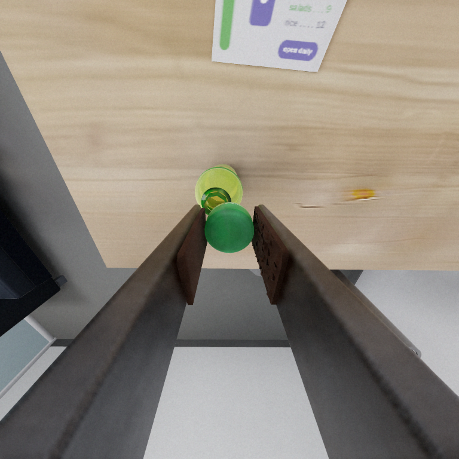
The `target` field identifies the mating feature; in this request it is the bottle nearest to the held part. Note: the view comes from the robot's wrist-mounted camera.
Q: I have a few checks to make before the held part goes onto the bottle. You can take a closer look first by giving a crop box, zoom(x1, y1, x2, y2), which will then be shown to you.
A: zoom(160, 160, 260, 260)
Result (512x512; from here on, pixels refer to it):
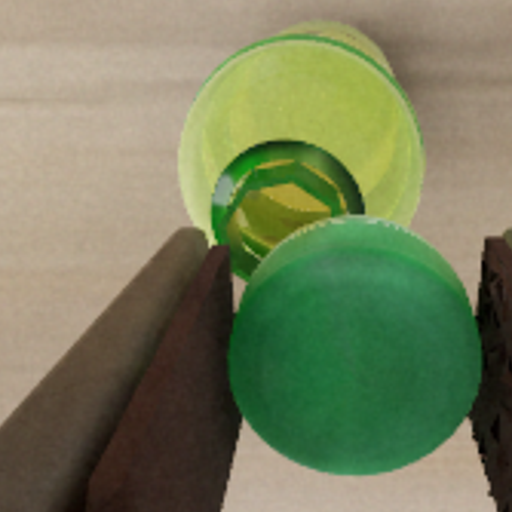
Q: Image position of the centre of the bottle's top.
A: (282, 239)
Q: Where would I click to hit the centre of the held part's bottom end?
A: (354, 323)
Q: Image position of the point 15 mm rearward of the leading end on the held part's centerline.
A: (355, 376)
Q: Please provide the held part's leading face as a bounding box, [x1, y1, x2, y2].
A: [243, 214, 464, 417]
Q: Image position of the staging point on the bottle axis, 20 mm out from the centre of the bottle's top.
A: (271, 276)
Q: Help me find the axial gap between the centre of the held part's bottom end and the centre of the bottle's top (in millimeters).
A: 45 mm
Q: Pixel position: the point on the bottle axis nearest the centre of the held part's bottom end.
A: (252, 343)
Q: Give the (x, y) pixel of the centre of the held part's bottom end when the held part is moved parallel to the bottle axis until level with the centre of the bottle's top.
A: (354, 224)
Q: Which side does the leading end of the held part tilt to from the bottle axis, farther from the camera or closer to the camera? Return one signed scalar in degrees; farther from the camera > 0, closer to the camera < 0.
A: 1
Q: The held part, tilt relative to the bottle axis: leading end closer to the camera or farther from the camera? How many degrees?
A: farther, 1 deg
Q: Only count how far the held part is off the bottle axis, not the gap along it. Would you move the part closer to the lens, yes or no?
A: No
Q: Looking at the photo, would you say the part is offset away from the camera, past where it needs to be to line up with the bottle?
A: No
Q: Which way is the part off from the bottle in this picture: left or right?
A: right
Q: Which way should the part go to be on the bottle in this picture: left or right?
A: left
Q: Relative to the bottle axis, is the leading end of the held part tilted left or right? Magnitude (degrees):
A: 0 deg
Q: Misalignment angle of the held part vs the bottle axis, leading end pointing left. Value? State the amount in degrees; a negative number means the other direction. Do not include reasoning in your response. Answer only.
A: 0
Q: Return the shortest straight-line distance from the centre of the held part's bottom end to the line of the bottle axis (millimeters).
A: 14 mm
